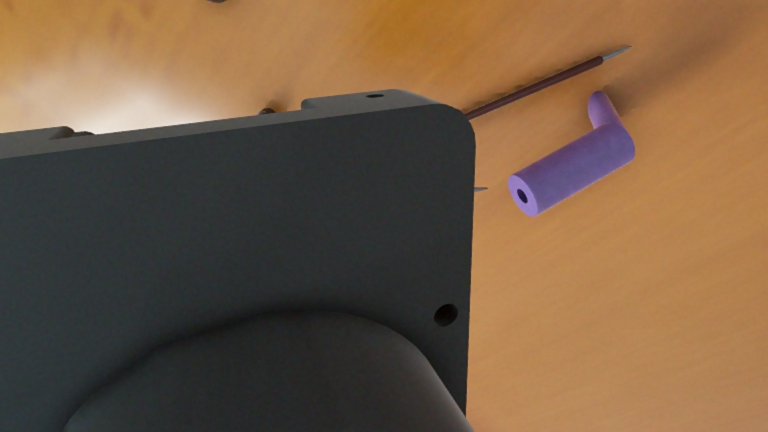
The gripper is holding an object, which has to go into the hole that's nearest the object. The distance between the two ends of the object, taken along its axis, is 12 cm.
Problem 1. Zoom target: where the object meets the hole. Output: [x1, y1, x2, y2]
[450, 130, 550, 230]
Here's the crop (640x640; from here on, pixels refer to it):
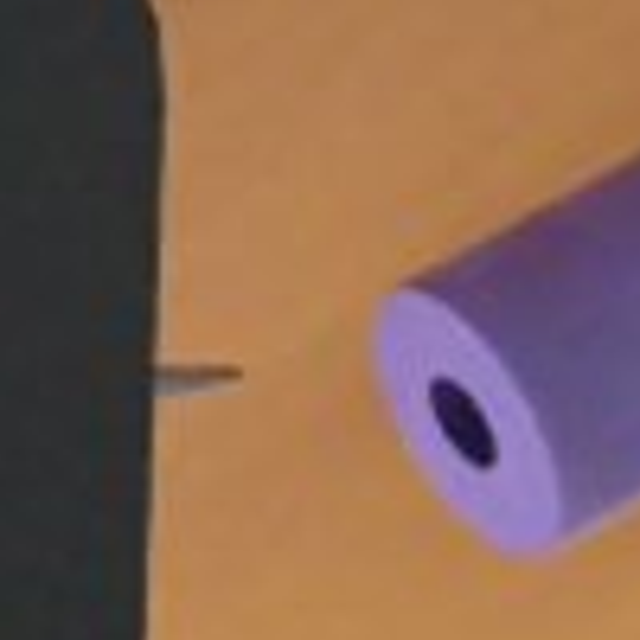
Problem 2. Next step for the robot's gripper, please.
Swing the object's tail end 21° down in the image and 6° away from the camera, pivoting on its leading end. Move the object 8.5 mm down in the image and 5.7 mm toward the camera. Then push it straight in.
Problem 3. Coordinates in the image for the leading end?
[245, 372]
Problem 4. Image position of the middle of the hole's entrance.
[462, 422]
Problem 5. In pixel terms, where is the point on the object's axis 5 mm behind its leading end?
[165, 382]
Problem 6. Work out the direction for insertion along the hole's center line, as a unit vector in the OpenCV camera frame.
[0.87, -0.47, 0.13]
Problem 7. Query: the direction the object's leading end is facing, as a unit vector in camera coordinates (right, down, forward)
[0.98, -0.12, 0.19]
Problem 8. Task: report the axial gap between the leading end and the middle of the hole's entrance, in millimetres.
7.4 mm
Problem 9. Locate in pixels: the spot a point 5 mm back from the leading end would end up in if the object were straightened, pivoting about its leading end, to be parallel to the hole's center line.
[173, 413]
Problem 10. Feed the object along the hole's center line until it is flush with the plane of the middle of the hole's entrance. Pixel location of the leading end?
[352, 314]
